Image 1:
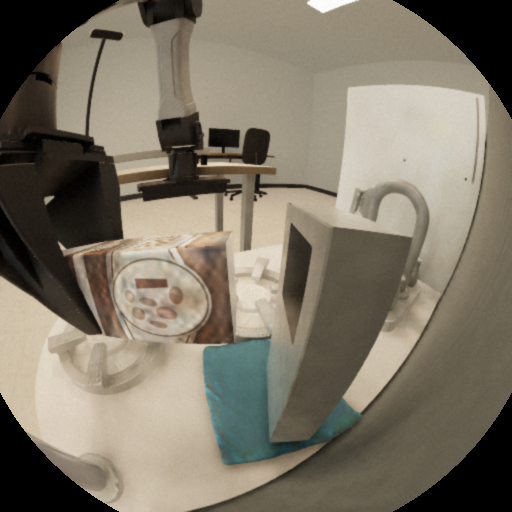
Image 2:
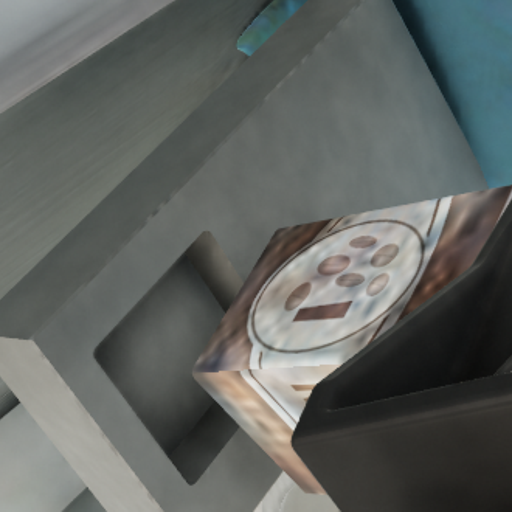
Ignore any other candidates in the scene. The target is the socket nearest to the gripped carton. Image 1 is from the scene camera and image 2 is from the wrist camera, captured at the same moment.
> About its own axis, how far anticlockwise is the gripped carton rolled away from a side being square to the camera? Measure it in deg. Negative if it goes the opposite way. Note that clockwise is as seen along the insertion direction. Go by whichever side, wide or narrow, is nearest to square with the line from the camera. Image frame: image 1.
-20.3
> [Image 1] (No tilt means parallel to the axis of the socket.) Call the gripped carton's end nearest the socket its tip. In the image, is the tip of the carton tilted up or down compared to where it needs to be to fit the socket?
up
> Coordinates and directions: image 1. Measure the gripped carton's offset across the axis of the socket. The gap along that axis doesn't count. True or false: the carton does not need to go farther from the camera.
True
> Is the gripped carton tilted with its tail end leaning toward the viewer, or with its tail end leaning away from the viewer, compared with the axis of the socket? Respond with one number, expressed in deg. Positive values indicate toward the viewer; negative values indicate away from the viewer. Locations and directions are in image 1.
1.6
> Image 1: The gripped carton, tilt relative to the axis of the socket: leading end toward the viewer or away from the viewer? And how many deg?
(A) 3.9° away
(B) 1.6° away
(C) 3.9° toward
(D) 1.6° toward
B
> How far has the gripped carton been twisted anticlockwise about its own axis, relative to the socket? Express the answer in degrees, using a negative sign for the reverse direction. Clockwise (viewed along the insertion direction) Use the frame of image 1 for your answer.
6.6
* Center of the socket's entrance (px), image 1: (292, 277)
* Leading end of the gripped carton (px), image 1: (232, 280)
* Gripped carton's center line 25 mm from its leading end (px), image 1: (175, 282)
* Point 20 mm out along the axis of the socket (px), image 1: (242, 275)
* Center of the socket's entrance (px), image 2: (199, 355)
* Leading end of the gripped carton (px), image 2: (294, 359)
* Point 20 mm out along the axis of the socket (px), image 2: (262, 362)
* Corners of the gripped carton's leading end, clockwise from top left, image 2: (279, 225), (383, 346), (309, 497), (189, 373)
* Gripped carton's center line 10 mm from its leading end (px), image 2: (330, 356)
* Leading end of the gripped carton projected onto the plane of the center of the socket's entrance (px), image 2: (216, 351)
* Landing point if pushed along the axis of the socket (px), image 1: (290, 283)
